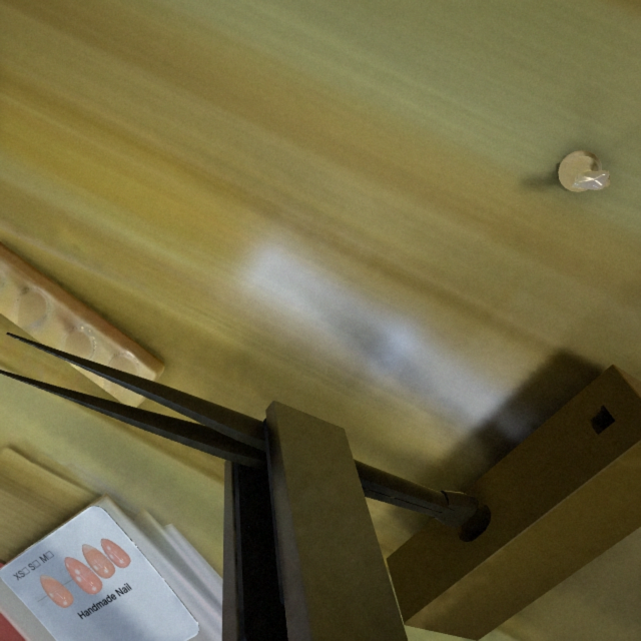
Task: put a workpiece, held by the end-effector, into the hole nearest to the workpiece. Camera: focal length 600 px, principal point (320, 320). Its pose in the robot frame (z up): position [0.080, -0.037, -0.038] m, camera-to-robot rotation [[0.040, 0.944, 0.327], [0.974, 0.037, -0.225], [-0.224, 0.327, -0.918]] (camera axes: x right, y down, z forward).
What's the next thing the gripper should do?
Shift the workpiece 2.2 mm down in the image and 2.5 mm closer to the camera. Then guide it straight in.
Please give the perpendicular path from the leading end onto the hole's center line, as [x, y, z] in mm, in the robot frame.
[1.0, 1.2, 2.9]
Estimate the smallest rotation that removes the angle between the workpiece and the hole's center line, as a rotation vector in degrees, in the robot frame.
[-1, 0, -1]
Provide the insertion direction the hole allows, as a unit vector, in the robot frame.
[0.55, 0.69, -0.47]
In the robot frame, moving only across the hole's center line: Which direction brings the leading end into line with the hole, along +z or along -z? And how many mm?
+z, 2.9 mm
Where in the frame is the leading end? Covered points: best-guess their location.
(467, 513)
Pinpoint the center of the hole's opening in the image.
(474, 523)
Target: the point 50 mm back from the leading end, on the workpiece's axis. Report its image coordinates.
(346, 471)
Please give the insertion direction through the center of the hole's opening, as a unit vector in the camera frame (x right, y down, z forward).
[0.80, 0.39, 0.46]
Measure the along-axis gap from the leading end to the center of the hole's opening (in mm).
1.4 mm
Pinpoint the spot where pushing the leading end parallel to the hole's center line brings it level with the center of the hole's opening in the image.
(470, 514)
